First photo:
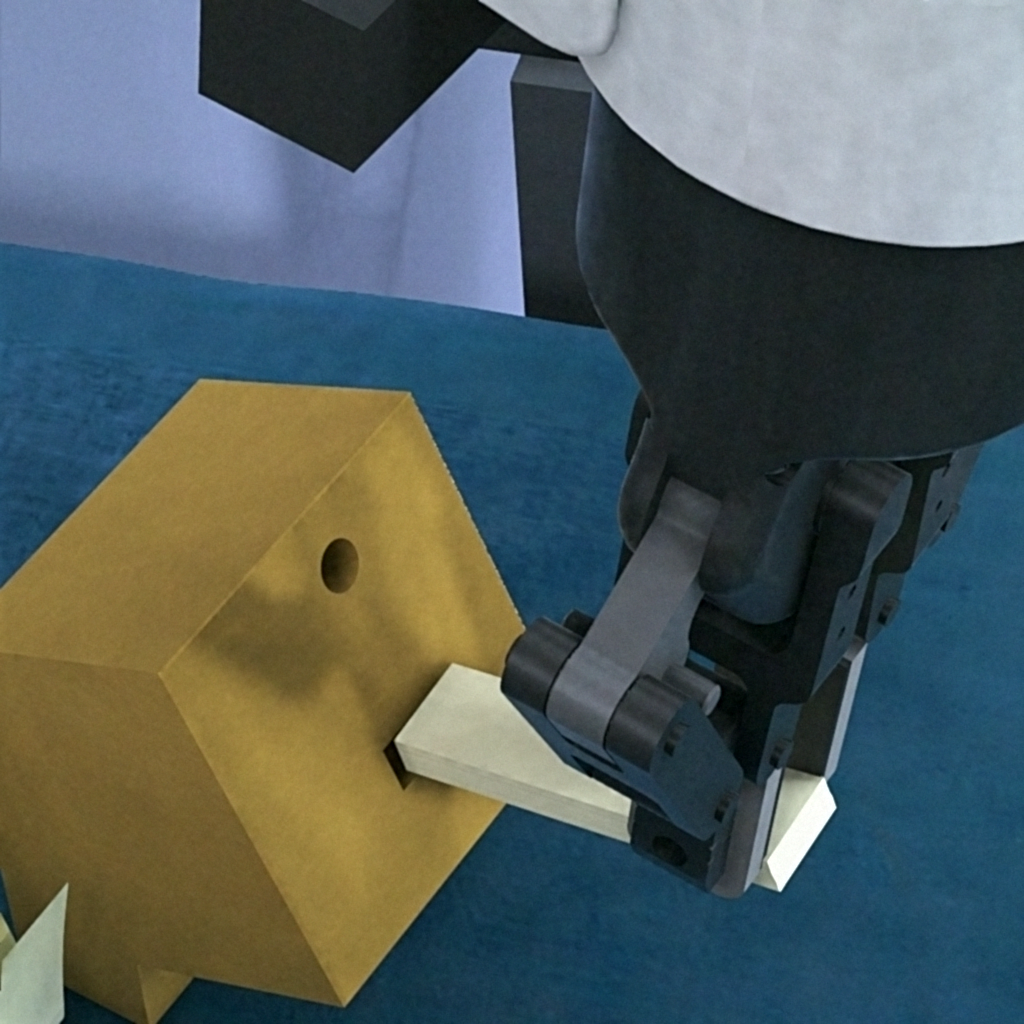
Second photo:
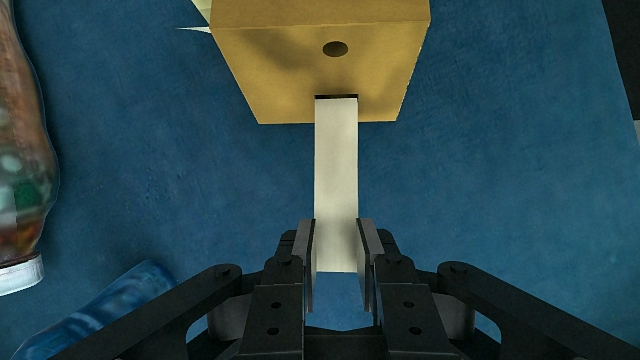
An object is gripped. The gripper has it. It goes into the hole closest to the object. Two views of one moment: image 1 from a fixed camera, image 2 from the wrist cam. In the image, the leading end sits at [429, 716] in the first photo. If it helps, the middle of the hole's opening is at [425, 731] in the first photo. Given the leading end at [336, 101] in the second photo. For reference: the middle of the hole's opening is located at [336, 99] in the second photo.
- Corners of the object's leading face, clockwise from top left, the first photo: [452, 663], [464, 692], [406, 770], [394, 740]
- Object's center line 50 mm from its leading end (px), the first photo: [671, 792]
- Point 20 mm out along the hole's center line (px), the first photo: [512, 744]
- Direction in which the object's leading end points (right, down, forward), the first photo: [-0.81, -0.22, 0.54]
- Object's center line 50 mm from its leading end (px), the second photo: [336, 212]
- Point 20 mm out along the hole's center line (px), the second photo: [337, 139]
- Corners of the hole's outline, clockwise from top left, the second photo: [313, 95], [358, 93], [357, 103], [315, 104]
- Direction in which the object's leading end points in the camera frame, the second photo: [0.00, -1.00, 0.08]
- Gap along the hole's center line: 0.0030 m
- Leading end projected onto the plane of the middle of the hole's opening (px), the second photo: [336, 95]
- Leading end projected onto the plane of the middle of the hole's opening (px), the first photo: [416, 714]
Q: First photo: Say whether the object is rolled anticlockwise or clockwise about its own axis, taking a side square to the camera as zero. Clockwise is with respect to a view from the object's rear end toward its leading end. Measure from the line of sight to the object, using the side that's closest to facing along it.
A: Clockwise
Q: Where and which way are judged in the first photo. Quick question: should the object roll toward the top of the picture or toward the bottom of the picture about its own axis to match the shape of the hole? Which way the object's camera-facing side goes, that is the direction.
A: Up
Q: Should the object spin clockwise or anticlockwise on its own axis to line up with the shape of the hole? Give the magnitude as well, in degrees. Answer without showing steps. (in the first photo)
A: Clockwise, 5°
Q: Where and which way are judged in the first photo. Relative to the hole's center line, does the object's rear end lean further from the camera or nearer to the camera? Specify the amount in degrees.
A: Further, 8°
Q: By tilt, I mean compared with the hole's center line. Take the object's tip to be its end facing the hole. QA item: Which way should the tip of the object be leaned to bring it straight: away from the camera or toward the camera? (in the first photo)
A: The tip should be leaned 8° away from the camera.
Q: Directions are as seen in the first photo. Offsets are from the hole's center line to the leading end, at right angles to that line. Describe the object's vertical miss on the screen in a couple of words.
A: Too far up
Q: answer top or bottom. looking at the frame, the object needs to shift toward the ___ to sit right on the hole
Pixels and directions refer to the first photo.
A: bottom
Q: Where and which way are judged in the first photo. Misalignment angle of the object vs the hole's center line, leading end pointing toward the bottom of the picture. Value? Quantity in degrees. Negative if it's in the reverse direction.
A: -8
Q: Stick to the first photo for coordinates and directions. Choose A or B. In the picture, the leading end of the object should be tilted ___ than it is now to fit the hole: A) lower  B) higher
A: A
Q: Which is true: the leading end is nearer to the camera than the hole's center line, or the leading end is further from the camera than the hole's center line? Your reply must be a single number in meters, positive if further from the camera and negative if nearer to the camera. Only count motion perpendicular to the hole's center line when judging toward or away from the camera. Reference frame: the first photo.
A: -0.0028
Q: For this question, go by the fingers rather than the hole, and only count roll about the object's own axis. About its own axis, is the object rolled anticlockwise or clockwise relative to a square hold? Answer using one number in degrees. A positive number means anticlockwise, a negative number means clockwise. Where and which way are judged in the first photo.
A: 6
